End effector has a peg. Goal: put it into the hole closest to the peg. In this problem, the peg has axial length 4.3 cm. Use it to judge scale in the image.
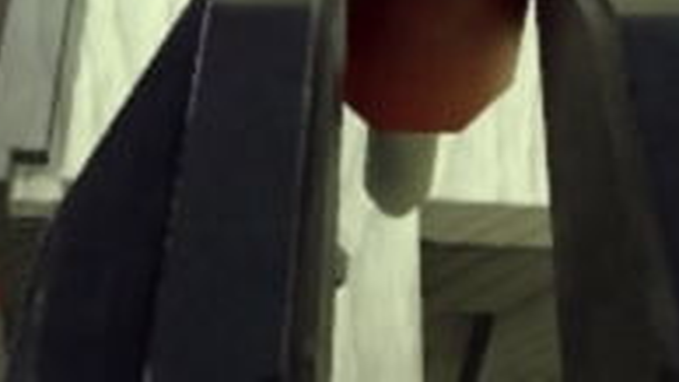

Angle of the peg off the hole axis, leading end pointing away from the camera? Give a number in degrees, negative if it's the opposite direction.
0.7
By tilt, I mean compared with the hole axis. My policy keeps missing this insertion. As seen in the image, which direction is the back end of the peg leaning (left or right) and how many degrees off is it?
Left, 1.6 degrees
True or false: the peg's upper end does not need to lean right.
false
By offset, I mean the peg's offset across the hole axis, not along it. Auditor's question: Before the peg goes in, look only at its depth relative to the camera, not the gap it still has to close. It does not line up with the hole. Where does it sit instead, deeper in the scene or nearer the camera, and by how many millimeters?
Nearer the camera, 9.9 mm
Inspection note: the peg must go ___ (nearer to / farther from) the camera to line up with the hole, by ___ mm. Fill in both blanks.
Farther from, 9.9 mm
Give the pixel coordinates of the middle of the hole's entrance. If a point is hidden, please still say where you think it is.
[315, 260]
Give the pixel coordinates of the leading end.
[394, 203]
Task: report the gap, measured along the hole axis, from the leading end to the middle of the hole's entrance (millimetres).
30.0 mm
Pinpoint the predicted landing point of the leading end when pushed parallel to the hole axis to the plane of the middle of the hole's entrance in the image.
[367, 360]
